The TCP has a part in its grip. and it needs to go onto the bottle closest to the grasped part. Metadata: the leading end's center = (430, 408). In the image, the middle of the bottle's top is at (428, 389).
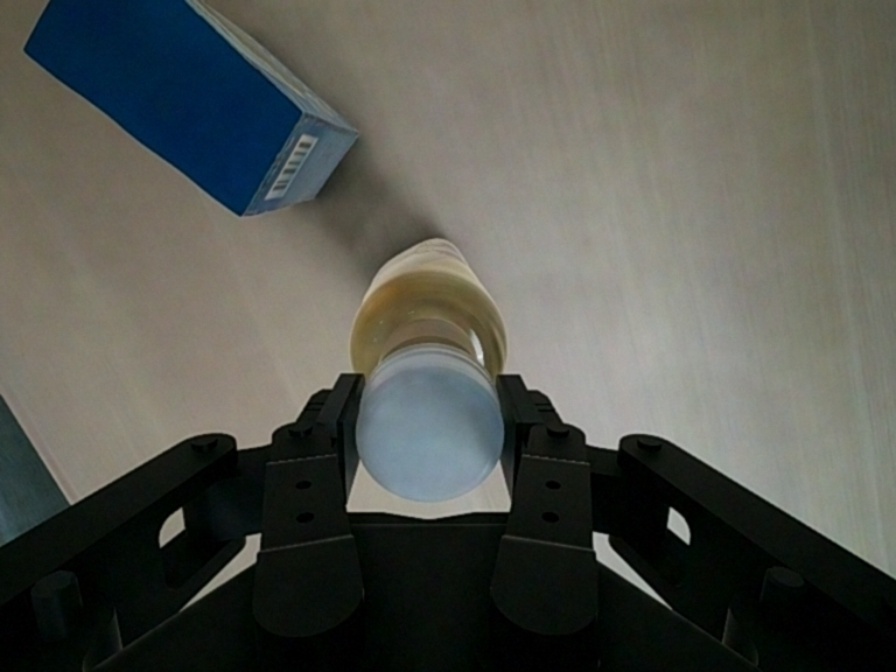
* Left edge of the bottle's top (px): (372, 390)
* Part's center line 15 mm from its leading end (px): (430, 431)
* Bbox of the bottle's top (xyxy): [372, 336, 484, 440]
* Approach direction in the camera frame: [-0.04, -0.26, 0.96]
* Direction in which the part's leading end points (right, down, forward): [-0.04, -0.29, 0.96]
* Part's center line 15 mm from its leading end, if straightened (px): (430, 429)
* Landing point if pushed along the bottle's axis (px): (430, 396)

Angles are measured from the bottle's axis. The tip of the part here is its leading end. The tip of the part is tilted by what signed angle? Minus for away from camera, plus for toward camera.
+2°

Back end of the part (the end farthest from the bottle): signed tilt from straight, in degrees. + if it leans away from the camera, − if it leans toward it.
2°

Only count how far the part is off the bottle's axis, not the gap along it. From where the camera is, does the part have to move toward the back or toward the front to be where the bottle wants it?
front
